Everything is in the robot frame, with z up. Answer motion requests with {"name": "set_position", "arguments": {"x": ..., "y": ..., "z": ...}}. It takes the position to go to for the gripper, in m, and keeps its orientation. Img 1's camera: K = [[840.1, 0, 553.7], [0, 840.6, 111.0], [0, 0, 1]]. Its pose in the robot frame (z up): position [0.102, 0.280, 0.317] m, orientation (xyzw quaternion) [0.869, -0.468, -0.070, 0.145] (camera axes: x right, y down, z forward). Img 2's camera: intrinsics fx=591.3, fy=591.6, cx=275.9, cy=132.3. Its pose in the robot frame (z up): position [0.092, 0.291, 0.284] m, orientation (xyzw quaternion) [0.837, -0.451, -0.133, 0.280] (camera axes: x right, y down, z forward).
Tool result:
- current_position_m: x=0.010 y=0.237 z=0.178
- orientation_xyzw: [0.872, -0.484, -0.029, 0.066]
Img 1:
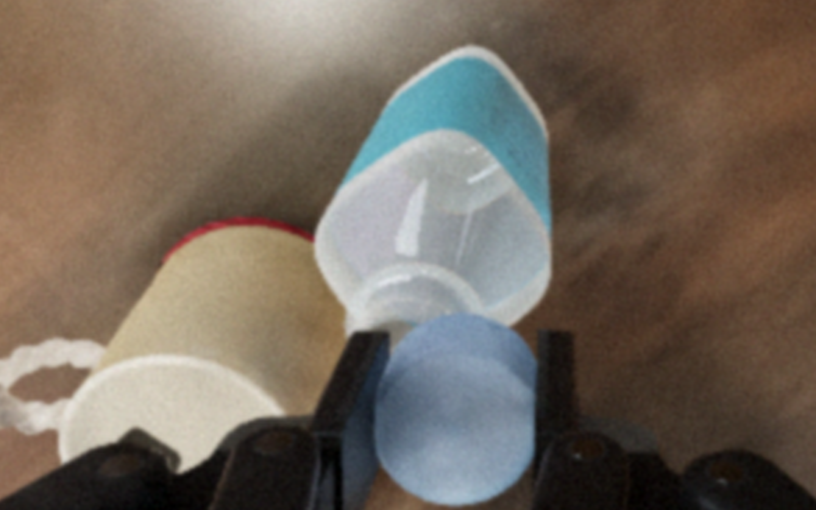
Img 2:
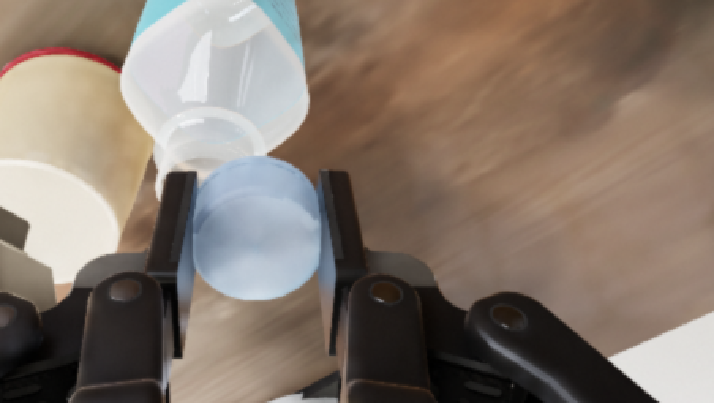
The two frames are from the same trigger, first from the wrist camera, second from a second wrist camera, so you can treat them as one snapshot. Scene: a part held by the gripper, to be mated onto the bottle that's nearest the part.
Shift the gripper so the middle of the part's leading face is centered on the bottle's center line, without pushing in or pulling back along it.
{"name": "set_position", "arguments": {"x": -0.001, "y": 0.246, "z": 0.178}}

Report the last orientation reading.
[0.872, -0.484, -0.029, 0.066]

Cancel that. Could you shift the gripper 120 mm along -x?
{"name": "set_position", "arguments": {"x": -0.110, "y": 0.237, "z": 0.178}}
